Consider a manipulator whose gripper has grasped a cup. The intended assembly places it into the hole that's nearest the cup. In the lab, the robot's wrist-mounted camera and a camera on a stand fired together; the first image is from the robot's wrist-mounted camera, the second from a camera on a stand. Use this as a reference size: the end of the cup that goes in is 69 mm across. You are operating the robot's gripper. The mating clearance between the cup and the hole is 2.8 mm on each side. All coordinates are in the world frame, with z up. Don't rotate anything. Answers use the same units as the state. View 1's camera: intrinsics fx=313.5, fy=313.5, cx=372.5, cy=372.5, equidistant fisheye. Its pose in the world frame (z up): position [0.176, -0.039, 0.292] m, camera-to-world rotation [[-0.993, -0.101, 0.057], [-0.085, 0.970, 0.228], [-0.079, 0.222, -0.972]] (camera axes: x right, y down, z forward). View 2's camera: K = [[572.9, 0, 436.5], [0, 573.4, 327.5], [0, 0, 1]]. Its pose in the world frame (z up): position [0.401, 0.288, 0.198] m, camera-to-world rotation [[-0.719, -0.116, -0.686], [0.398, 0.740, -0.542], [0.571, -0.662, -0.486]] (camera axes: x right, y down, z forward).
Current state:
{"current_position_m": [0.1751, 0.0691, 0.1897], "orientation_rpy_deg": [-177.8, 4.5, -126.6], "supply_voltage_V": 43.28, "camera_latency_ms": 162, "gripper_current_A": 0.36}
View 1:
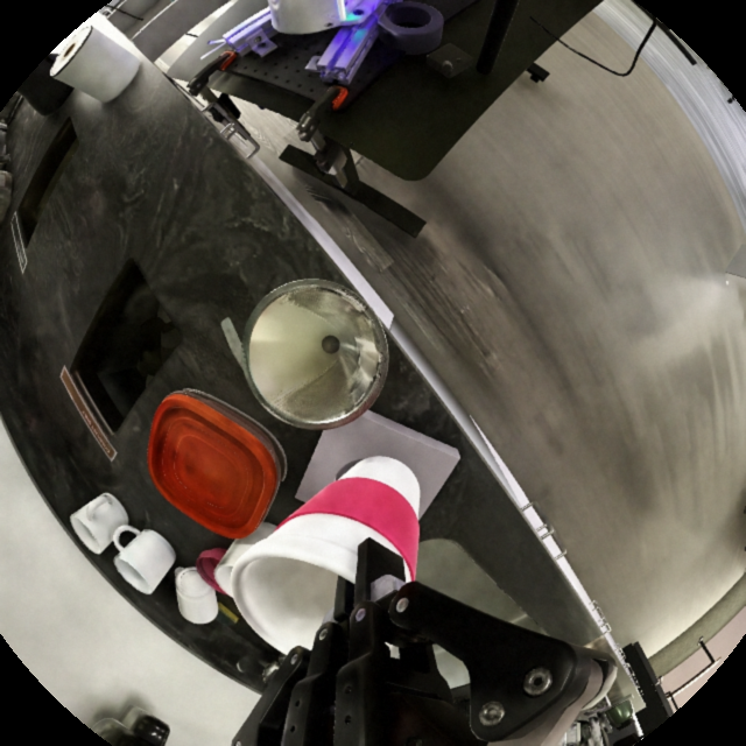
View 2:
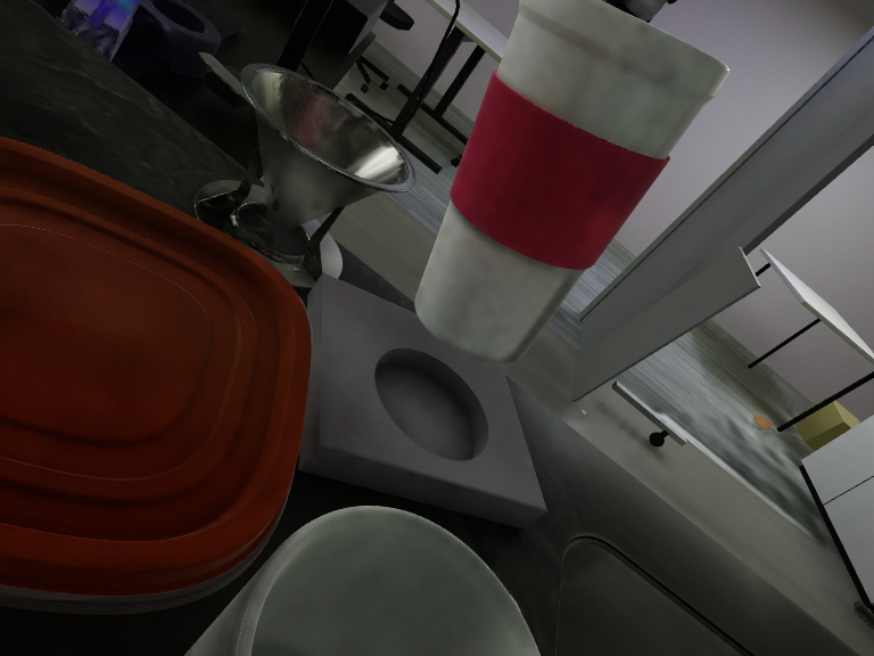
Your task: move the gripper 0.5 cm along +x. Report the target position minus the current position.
[0.0050, 0.0000, 0.0000]
